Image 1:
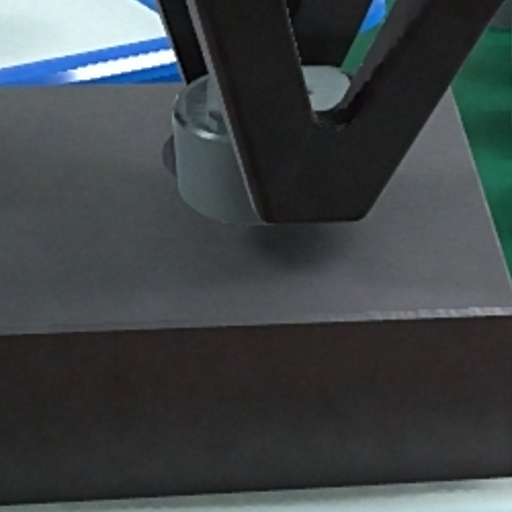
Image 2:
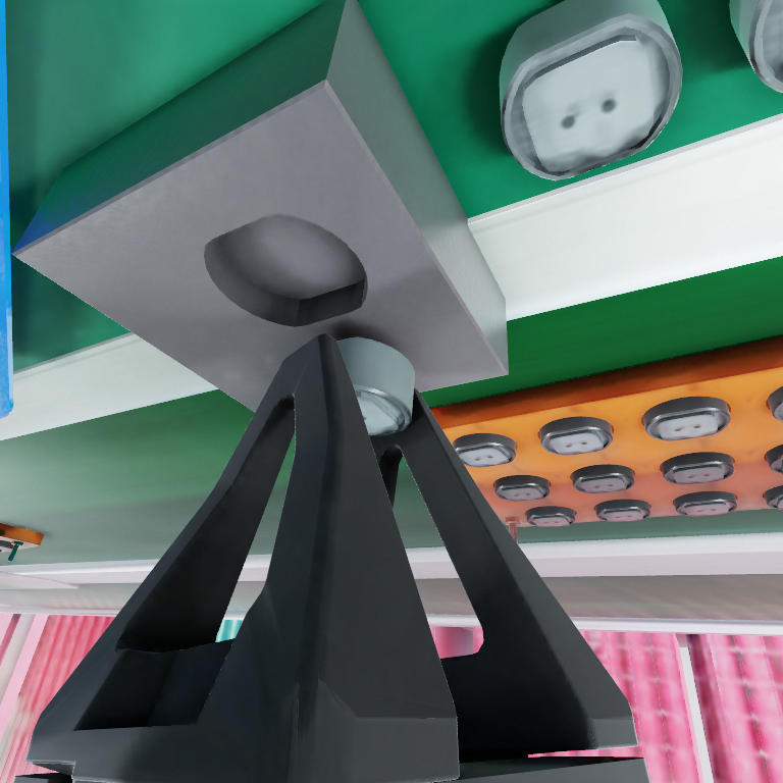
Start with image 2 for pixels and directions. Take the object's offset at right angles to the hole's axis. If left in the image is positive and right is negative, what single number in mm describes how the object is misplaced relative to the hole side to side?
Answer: -18 mm
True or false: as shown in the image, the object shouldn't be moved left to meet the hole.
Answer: False
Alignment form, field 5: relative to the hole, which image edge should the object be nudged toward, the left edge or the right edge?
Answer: Left edge
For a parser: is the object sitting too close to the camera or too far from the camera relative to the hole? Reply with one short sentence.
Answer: It is too far from the camera.
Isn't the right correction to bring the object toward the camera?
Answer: Yes
